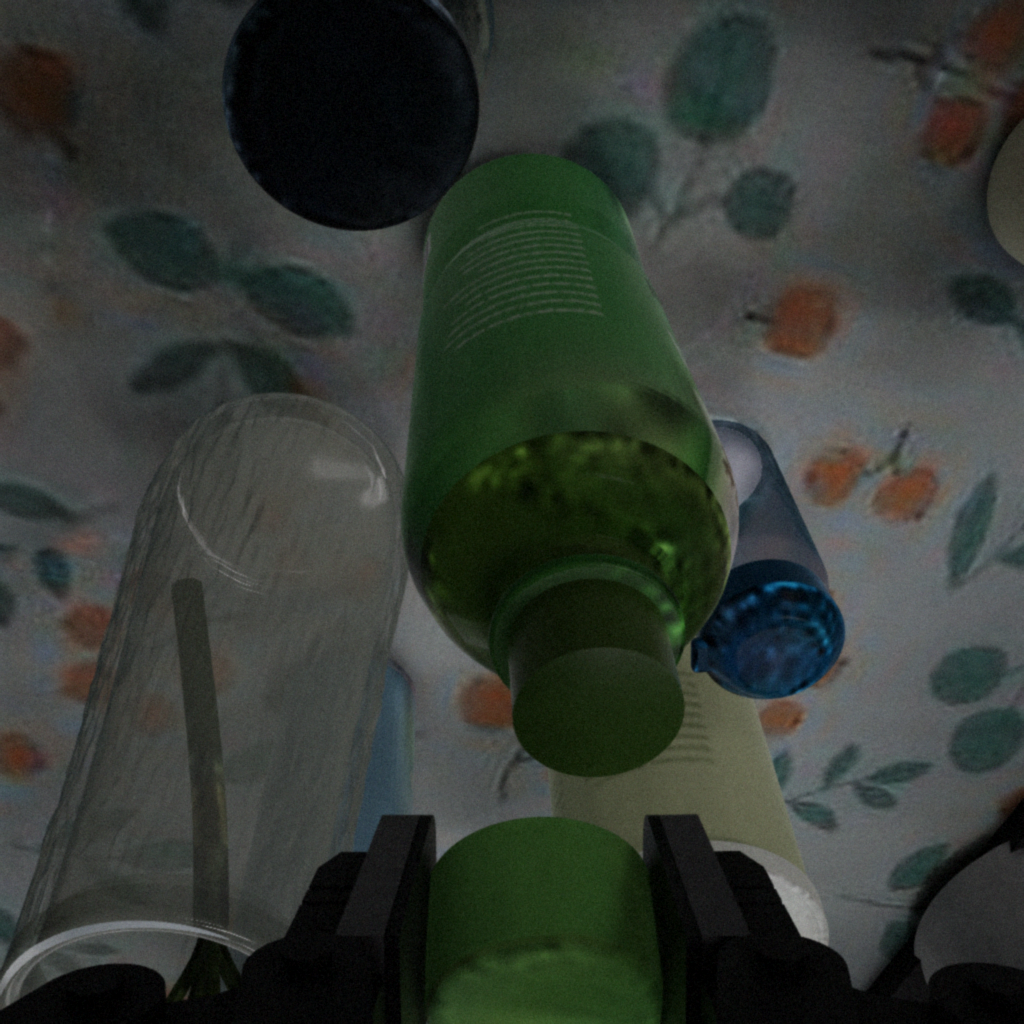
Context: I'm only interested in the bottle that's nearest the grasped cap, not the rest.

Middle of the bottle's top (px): (598, 715)
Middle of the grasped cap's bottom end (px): (538, 890)
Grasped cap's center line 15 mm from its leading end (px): (544, 995)
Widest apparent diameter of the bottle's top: 172 px
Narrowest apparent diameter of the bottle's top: 128 px
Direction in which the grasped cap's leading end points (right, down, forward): [-0.03, -0.56, 0.83]
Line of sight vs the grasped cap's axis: 53°
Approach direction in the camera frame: [-0.04, -0.53, 0.84]
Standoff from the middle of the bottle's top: 29.0 mm
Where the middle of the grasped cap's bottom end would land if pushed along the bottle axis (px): (527, 736)
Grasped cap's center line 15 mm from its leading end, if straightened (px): (546, 992)
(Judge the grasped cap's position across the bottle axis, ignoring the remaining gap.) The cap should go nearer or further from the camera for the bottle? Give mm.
Nearer, 2.7 mm.
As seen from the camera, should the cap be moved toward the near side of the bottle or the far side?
near
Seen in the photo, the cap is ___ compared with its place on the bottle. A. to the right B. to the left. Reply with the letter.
B
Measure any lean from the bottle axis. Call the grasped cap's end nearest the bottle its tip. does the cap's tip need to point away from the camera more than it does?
yes
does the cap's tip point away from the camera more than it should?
no
